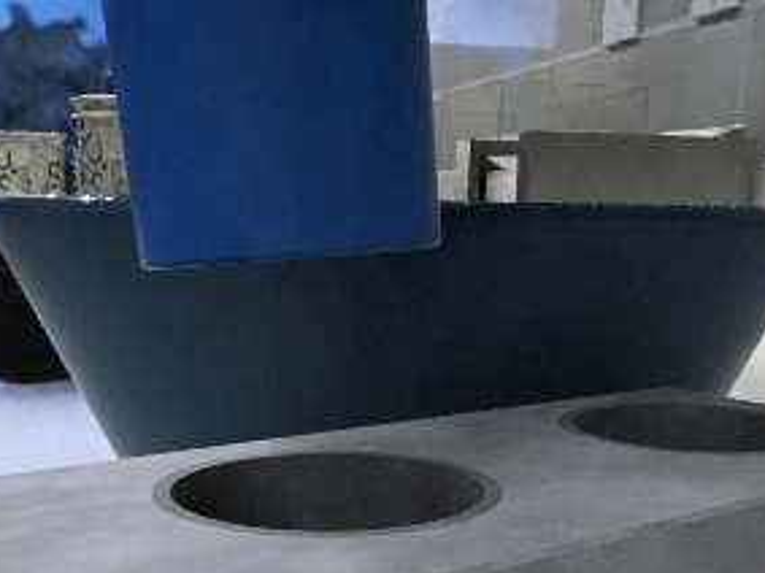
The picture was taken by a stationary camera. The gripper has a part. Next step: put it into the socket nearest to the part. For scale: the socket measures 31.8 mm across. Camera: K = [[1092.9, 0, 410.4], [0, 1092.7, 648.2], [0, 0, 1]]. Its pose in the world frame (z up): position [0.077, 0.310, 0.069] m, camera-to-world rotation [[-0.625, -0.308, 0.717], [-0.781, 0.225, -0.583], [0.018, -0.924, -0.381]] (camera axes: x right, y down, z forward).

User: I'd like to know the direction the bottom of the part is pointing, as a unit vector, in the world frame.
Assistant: [-0.09, -0.05, -0.99]
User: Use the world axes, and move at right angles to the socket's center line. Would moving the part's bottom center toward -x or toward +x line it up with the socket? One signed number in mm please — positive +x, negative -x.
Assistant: -6.9
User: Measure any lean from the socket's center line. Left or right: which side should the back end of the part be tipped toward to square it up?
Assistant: Right
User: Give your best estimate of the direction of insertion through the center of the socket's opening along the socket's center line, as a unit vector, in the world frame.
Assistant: [0.00, 0.00, -1.00]
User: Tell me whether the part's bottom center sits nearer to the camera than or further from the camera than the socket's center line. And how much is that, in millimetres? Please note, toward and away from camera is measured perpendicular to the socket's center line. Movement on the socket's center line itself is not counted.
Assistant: 6.1 mm further
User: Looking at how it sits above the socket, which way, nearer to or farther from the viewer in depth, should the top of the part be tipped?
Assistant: Toward the viewer
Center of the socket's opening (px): (328, 487)
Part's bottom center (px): (293, 258)
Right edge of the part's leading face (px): (441, 246)
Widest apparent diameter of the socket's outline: 314 px
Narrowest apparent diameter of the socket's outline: 77 px
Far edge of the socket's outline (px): (326, 453)
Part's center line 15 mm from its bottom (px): (275, 90)
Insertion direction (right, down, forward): [-0.02, 0.92, 0.38]
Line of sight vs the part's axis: 89.7°
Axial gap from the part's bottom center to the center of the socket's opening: 21.7 mm
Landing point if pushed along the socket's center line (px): (297, 473)
